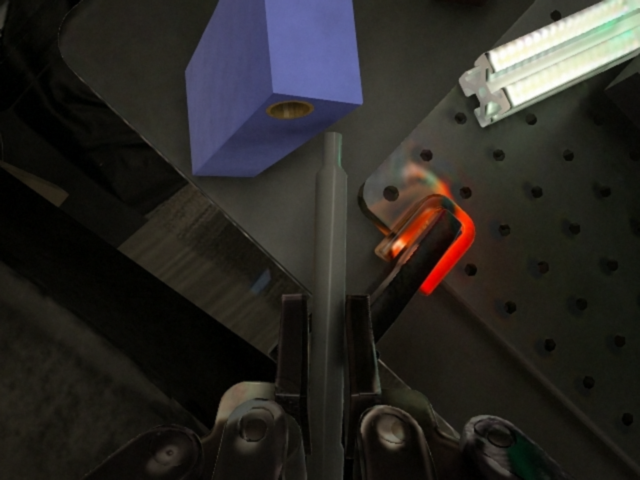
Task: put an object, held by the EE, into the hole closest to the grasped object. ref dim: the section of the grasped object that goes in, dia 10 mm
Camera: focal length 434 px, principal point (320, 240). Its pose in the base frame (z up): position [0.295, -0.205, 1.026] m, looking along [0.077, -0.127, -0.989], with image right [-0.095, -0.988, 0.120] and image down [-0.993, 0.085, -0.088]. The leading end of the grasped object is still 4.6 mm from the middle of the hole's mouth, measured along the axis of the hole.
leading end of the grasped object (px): (332, 135)
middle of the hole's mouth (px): (289, 110)
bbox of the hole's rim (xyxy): [270, 102, 309, 117]
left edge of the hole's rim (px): (270, 112)
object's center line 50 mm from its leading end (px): (328, 293)
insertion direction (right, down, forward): [-0.09, -0.99, 0.08]
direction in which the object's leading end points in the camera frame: [0.03, -0.99, 0.10]
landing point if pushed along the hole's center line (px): (330, 121)

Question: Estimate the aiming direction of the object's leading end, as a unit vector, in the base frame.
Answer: [0.99, -0.12, -0.01]

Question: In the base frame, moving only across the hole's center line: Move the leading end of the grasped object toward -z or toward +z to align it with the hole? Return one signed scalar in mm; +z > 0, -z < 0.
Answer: 11

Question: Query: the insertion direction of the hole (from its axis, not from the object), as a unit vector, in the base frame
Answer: [1.00, 0.00, 0.00]

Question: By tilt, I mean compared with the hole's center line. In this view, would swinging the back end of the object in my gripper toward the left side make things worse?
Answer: Yes

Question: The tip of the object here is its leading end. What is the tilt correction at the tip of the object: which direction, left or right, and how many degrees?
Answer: Left, 7°

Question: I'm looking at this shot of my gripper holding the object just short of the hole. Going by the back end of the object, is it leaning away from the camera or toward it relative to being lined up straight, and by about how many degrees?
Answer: Toward the camera, 2°

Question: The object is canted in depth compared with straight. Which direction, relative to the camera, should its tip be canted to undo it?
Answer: Toward the camera

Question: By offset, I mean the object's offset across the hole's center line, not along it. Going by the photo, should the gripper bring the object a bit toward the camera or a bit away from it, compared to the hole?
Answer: A bit toward the camera, 13 mm.

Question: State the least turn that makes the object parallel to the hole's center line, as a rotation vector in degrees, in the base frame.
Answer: [0, -1, 7]
